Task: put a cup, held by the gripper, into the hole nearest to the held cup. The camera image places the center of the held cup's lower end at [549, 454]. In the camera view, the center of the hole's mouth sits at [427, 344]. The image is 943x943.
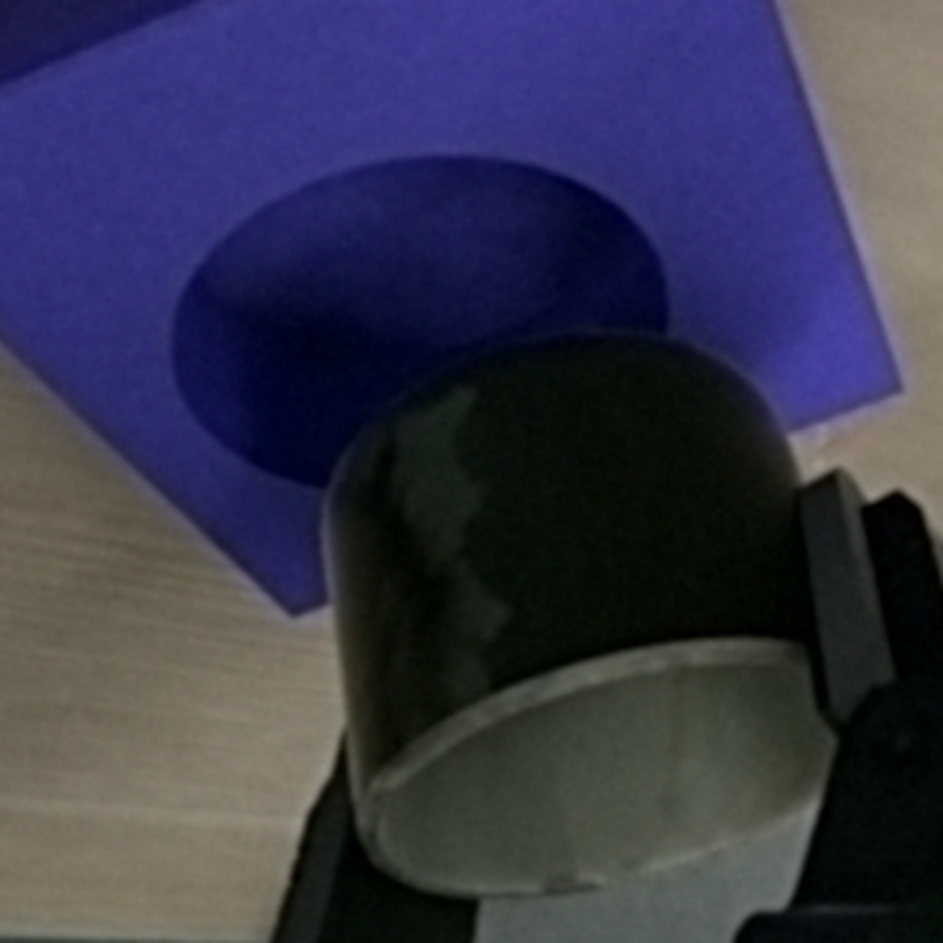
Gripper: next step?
Tilt the cup's rear end 3° towards the camera, pivoting on its leading end. Shift the cup 12.6 mm left and 13.6 mm towards the camera. Then guide it straight in.
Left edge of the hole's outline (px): [176, 387]
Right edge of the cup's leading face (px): [747, 413]
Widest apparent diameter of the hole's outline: 503 px
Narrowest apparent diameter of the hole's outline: 335 px
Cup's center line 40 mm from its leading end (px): [619, 755]
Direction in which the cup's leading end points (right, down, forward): [-0.21, -0.71, 0.67]
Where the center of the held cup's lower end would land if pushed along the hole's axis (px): [537, 396]
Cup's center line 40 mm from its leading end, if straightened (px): [607, 748]
